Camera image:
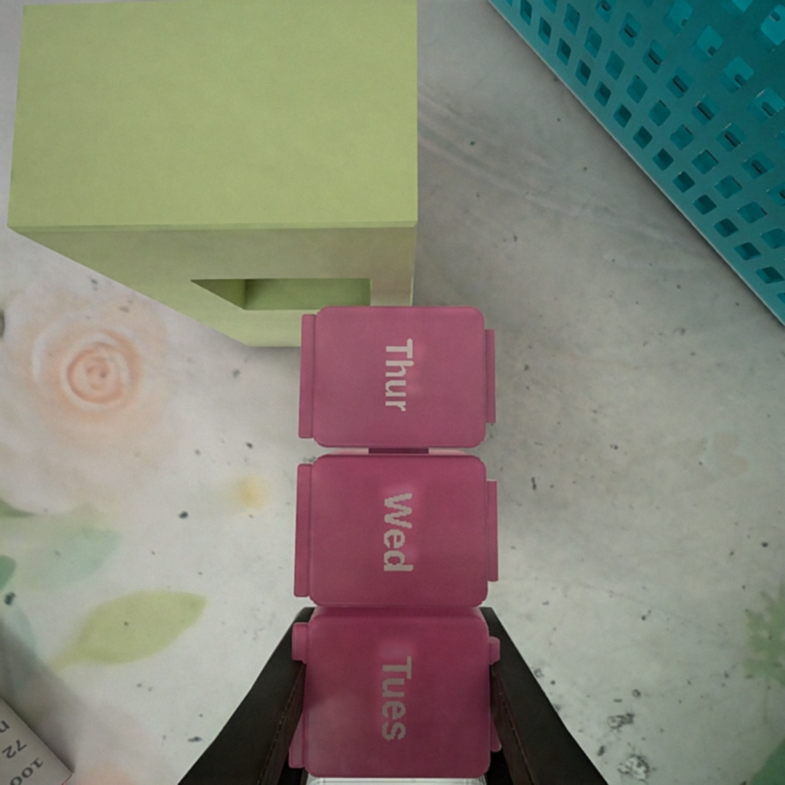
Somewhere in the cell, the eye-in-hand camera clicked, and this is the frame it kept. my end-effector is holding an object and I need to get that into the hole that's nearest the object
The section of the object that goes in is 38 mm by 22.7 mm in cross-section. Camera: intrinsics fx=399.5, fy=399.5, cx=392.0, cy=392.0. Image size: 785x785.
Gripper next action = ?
Move the object 24.0 mm left and 9.8 mm to the far side. Then slide it straight in.
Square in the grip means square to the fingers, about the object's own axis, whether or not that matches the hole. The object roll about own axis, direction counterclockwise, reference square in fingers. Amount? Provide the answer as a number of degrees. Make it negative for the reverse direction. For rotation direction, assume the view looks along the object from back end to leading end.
0
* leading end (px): [399, 320]
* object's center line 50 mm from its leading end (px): [398, 553]
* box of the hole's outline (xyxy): [190, 278, 371, 310]
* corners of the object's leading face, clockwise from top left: [316, 304], [483, 304], [463, 332], [333, 332]
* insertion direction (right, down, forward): [0.00, -1.00, 0.07]
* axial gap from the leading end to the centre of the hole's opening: 7.7 mm
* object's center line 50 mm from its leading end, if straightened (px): [399, 551]
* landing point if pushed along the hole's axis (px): [399, 286]
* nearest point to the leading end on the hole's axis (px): [293, 327]
